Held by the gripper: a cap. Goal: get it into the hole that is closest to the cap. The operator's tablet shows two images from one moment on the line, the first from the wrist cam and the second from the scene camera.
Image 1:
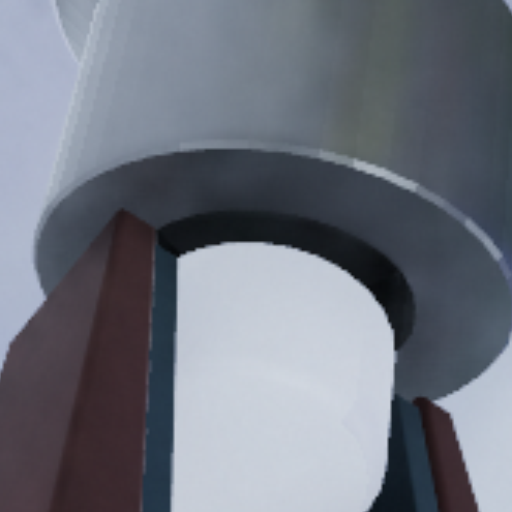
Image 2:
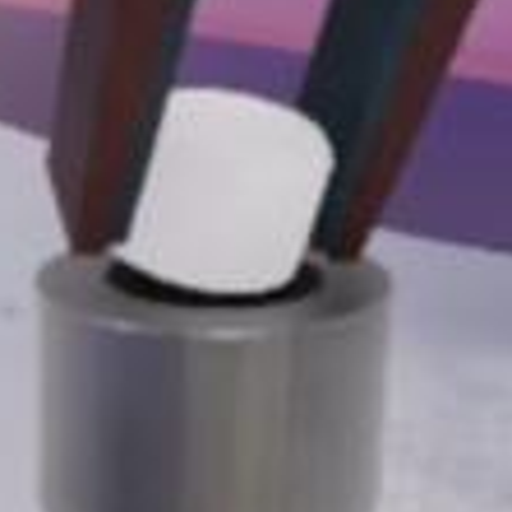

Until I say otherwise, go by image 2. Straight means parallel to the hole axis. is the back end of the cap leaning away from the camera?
no
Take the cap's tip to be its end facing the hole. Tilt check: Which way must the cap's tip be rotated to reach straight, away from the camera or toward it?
The tip must be rotated 10° toward the camera.
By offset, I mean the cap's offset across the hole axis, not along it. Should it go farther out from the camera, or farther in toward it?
Farther in toward the camera, 2 mm.
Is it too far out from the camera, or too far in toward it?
Too far out from the camera, 2 mm.
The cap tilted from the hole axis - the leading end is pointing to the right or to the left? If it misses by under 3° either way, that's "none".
Left
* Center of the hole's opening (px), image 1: x=270, y=300
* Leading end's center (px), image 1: x=259, y=345
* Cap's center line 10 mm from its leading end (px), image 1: x=248, y=414
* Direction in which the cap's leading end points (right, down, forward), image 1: [0.14, -0.64, 0.75]
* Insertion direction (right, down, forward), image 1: [0.16, -0.81, 0.56]
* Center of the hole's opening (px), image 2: x=214, y=275
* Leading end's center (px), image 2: x=200, y=244
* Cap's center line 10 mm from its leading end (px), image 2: x=215, y=179
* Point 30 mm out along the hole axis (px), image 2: x=218, y=61
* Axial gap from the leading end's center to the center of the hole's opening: 4 mm
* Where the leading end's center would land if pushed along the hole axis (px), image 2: x=200, y=270
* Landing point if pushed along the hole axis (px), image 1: x=264, y=314
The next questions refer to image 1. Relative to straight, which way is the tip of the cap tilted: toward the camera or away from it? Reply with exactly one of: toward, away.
away
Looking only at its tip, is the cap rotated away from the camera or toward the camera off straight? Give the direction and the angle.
Away from the camera, 15°
